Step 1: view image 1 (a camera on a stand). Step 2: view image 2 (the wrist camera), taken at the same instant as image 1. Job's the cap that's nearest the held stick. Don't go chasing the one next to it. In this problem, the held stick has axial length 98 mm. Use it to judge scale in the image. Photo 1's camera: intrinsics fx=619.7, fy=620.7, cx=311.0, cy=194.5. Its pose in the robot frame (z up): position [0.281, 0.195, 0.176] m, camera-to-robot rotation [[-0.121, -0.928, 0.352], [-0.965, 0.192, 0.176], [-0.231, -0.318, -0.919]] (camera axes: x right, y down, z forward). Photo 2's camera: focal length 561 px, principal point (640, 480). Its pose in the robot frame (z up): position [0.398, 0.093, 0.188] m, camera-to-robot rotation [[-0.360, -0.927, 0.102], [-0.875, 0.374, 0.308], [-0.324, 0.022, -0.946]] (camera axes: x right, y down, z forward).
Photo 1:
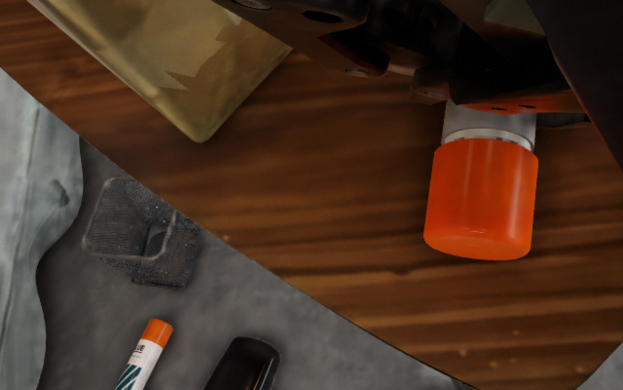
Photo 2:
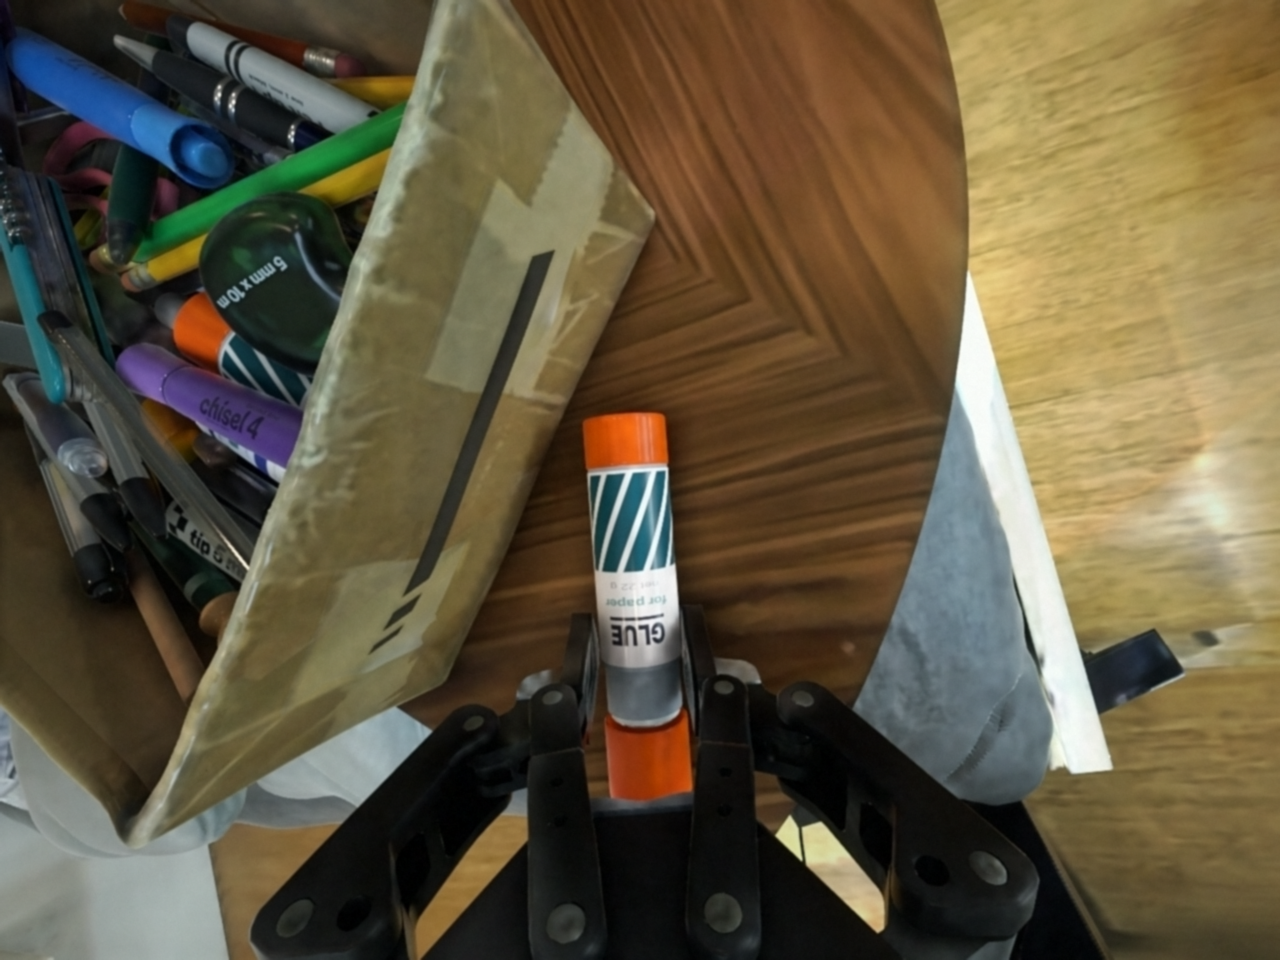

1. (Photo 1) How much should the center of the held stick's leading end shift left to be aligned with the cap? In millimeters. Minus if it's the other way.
0.1
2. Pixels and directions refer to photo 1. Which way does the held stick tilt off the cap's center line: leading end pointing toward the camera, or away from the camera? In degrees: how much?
toward, 1°
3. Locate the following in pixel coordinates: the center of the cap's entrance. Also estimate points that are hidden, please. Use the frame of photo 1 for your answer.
(484, 158)
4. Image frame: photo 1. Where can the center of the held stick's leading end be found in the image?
(485, 157)
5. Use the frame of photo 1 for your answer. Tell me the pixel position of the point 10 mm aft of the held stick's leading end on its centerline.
(488, 123)
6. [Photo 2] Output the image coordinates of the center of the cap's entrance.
(645, 716)
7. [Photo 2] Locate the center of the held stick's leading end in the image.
(645, 714)
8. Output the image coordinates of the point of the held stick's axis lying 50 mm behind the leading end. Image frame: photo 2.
(634, 562)
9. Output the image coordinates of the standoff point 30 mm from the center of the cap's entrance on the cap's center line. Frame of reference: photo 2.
(638, 625)
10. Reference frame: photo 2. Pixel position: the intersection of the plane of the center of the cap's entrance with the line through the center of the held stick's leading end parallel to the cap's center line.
(646, 715)
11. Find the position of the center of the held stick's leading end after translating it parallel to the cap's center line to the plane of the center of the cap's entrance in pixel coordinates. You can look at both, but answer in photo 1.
(485, 158)
